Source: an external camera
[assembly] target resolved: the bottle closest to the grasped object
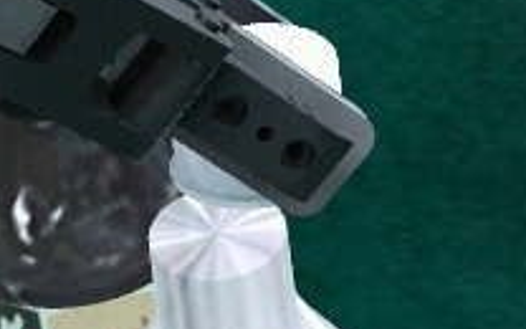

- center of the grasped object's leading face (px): [262, 162]
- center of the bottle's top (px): [217, 232]
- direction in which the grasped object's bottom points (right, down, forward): [0.16, 0.86, 0.49]
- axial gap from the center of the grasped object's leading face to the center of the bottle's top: 8.4 mm
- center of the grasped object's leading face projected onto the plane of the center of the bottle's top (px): [265, 196]
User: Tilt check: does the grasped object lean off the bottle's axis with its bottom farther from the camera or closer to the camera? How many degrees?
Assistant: 12° closer
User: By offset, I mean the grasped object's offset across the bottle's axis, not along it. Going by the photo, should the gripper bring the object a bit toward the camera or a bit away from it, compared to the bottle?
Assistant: A bit toward the camera, 8.9 mm.
